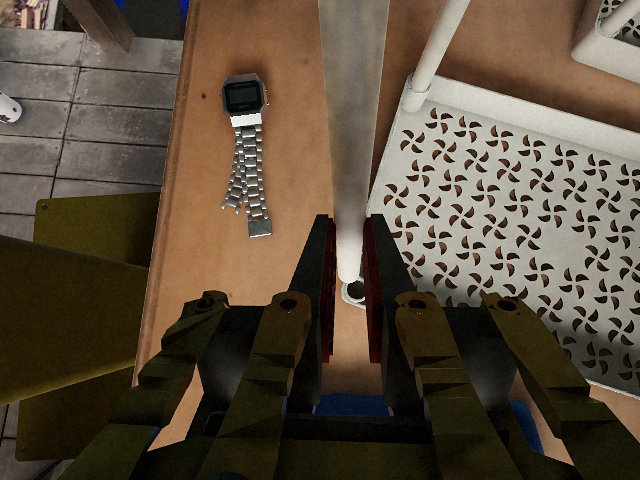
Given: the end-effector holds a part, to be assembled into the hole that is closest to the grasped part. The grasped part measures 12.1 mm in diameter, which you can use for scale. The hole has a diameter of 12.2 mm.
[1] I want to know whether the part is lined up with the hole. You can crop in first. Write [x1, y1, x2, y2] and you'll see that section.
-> [290, 230, 390, 330]
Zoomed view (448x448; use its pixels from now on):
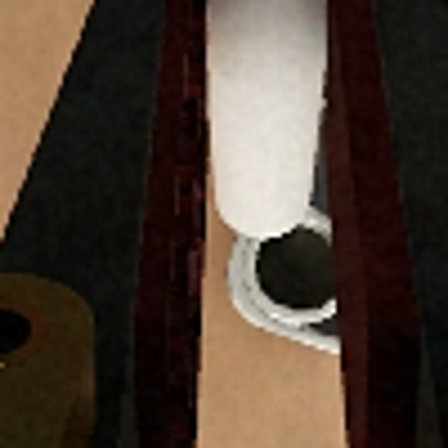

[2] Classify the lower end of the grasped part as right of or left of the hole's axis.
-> left

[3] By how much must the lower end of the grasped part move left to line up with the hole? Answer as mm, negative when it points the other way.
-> -7

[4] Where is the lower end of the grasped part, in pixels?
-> (262, 192)

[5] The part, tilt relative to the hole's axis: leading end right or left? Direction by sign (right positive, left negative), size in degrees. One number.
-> 4

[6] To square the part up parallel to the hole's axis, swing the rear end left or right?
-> right

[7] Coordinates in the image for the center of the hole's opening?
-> (300, 264)

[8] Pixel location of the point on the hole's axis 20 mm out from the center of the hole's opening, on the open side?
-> (315, 257)

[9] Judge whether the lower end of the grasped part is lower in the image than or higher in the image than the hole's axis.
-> higher

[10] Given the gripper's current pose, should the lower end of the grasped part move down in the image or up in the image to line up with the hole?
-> down

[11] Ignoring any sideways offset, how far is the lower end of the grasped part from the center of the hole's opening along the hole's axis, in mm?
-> Can't tell exactly when looking along the axis: roughly 7 to 31 mm. A look from the side would help.

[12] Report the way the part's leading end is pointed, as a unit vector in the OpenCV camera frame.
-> [0.07, 0.38, 0.92]

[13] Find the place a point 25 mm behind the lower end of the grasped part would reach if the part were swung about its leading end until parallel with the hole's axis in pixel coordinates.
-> (279, 172)

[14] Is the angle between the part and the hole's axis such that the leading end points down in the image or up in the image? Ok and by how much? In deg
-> 12° down

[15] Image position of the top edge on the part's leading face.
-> (261, 147)

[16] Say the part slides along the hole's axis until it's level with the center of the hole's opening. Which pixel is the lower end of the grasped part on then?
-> (251, 206)

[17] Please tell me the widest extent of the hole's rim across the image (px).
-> 91

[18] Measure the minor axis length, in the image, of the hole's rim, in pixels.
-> 88

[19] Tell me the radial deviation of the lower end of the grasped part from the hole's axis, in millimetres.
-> 11
